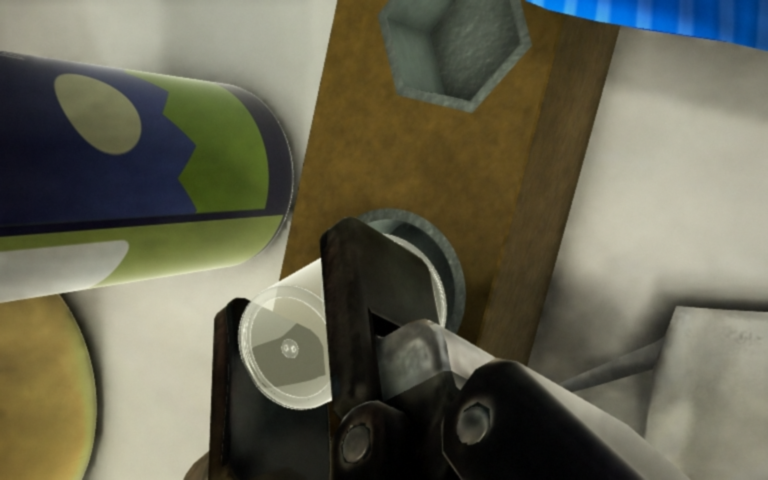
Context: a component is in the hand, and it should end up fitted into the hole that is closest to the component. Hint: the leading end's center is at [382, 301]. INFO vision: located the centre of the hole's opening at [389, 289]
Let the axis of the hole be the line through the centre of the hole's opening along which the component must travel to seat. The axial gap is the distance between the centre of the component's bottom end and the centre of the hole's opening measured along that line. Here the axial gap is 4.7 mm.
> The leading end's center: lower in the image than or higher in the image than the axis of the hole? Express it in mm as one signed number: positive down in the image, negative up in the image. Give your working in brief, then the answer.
Leading end at [382, 301], hole at [389, 289]
Gap along the axis ≈ 4.7 mm
Pushed straight in, it lands at [393, 298]
Its miss has a component of 9.6 px down in the image
Scale that way ≈ 4.97 px/mm
Offset = 9.6 / 4.97 = 1.9 mm
So: 1.9
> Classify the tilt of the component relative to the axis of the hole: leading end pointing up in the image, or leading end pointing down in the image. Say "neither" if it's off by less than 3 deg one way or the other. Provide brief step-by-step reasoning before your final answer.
Leading end at [382, 301]
30 mm back along its center line: [299, 343]
If it were straight, that would be at [296, 326]
The difference has a component of 17.6 px down in the image
At about 6.1 px/mm, that's 17.6 / 6.1 = 2.9 mm
Its rear end leans asin(2.9 / 30) = 6° that way, so its leading end points up in the image
So: up
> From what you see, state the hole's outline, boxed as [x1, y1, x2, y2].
[329, 219, 455, 359]
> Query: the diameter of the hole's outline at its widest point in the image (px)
142
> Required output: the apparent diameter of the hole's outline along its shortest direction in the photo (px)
124
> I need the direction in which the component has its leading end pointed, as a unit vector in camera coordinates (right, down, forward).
[0.46, -0.16, 0.87]
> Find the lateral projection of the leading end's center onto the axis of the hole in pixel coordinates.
[378, 292]
